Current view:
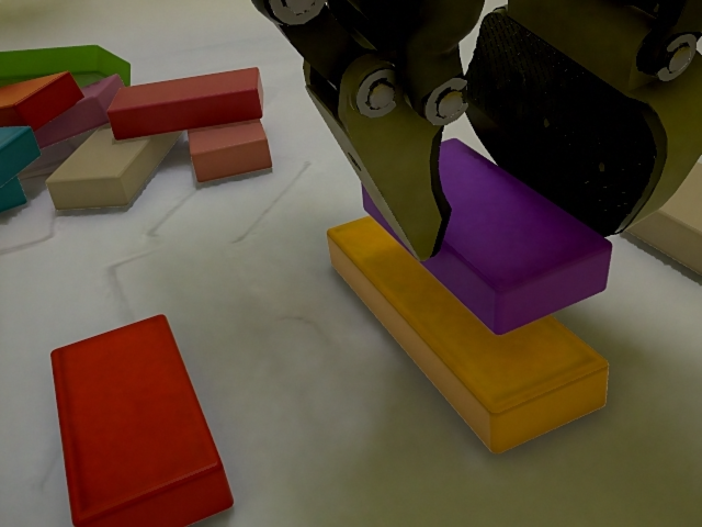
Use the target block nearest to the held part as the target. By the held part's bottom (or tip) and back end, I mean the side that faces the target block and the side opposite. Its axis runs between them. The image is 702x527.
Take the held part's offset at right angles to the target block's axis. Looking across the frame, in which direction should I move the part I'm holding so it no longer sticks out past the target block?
To the left.

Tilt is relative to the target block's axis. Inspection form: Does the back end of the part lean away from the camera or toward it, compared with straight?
The back end leans 3.7° toward the camera.

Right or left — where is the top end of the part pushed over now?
It is pushed over to the right.

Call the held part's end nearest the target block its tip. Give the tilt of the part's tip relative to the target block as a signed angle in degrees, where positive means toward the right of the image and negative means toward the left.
-2.9°

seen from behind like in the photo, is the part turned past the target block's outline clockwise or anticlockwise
anticlockwise

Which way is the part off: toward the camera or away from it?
Toward the camera, 1.7 mm.

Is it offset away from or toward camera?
Toward
